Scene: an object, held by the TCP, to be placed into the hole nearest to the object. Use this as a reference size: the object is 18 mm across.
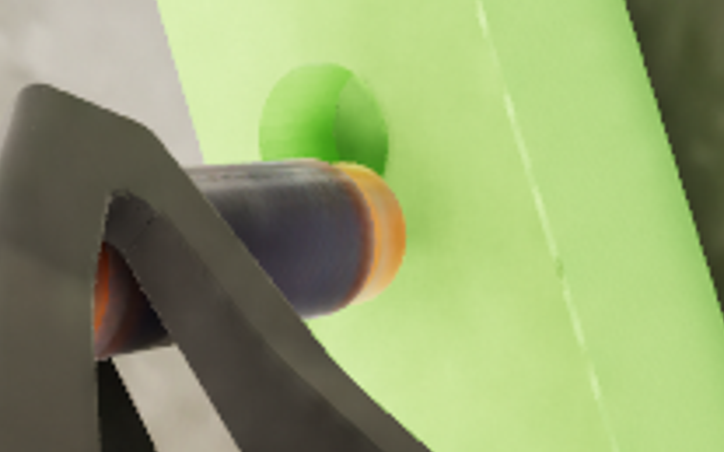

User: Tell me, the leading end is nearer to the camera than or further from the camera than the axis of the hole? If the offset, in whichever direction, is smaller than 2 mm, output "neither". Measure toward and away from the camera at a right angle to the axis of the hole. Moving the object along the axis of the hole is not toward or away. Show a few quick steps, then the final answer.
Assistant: Leading end at (348, 233), hole at (321, 142)
Gap along the axis ≈ 8.3 mm
Pushed straight in, it lands at (387, 224)
Its miss has a component of 50.7 px nearer to the camera
Scale that way ≈ 6.68 px/mm
Offset = 50.7 / 6.68 = 7.6 mm
=> nearer

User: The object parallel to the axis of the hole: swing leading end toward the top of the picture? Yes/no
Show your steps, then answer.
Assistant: Leading end at (348, 233)
30 mm back along its center line: (185, 253)
If it were straight, that would be at (181, 271)
The difference has a component of 16.3 px toward the top of the picture
At about 9.72 px/mm, that's 16.3 / 9.72 = 1.7 mm
Its rear end leans asin(1.7 / 30) = 3° that way, so its leading end points toward the bottom of the picture
=> yes
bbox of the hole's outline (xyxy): [258, 61, 388, 221]
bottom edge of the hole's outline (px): (335, 221)
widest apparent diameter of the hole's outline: 161 px
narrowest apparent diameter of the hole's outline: 128 px
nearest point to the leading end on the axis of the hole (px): (280, 148)
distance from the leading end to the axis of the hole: 13.7 mm
